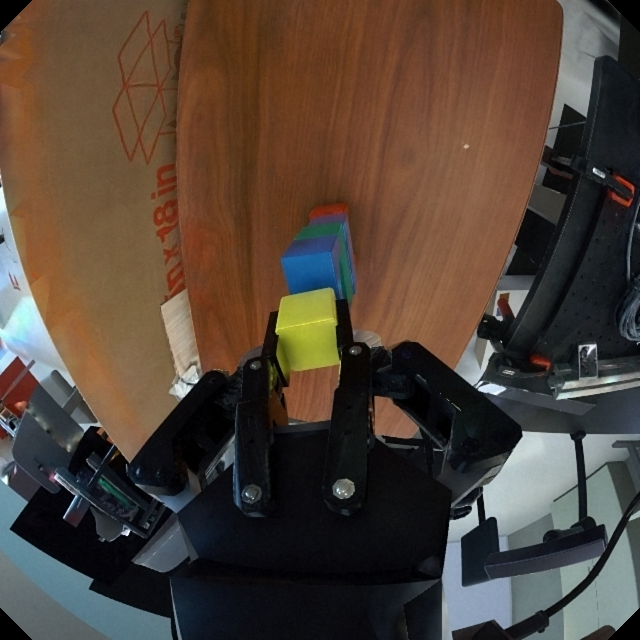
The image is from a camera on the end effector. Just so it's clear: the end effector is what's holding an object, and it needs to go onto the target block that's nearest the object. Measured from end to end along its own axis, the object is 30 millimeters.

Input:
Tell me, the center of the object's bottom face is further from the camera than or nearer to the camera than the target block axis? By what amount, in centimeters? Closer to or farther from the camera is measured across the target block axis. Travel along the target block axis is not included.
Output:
0.06 cm further
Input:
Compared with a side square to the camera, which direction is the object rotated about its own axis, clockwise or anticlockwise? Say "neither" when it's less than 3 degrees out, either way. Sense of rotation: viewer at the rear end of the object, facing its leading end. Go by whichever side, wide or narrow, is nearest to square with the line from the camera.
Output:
Anticlockwise
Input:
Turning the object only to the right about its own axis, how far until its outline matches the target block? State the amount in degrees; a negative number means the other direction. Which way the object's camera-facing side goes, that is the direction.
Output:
1.5
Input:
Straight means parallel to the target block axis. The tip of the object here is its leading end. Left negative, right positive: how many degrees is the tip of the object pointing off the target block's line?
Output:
-9.7°
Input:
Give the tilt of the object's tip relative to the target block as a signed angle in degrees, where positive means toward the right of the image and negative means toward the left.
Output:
-9.7°
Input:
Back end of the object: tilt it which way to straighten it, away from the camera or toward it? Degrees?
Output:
Away from the camera, 2.8°
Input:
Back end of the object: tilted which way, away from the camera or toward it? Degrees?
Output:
Toward the camera, 2.8°
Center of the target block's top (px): (316, 302)
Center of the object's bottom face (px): (312, 312)
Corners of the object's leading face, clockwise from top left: (280, 296), (333, 285), (343, 327), (294, 337)
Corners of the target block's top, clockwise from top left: (279, 258), (331, 251), (348, 341), (303, 343)
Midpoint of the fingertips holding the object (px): (312, 318)
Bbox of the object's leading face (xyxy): [280, 285, 343, 337]
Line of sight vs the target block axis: 33.7 degrees
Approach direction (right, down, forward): [0.16, -0.57, 0.80]
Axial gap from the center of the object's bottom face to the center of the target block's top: 0.96 cm
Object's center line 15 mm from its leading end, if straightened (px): (307, 328)
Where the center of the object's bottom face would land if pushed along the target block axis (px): (315, 303)
